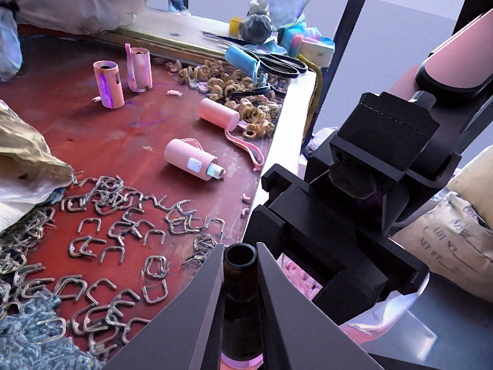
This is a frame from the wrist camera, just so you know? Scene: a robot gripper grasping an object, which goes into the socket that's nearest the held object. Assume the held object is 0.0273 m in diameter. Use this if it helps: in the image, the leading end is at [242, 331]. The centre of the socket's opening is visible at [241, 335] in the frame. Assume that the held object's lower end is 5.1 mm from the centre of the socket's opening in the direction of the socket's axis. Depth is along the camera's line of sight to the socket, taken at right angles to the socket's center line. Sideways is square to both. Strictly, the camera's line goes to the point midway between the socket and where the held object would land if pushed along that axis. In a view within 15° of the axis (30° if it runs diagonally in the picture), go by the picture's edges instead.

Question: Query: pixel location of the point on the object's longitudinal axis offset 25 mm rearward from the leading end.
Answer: [241, 299]
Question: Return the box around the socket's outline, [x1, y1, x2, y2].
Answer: [214, 306, 268, 367]
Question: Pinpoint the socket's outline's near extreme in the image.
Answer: [227, 363]
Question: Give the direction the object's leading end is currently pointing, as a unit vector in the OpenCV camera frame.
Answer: [0.01, 0.86, 0.51]
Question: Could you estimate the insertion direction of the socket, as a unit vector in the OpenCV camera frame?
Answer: [-0.17, 0.70, 0.69]
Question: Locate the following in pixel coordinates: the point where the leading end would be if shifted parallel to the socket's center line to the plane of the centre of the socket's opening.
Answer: [241, 335]
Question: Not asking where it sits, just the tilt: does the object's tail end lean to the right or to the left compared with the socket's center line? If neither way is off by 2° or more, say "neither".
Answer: Left
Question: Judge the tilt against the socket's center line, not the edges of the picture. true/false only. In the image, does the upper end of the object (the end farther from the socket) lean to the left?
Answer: true
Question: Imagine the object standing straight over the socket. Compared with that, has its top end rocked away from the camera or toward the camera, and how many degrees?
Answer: Away from the camera, 8 degrees.
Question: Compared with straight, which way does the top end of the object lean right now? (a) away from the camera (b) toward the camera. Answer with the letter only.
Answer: a
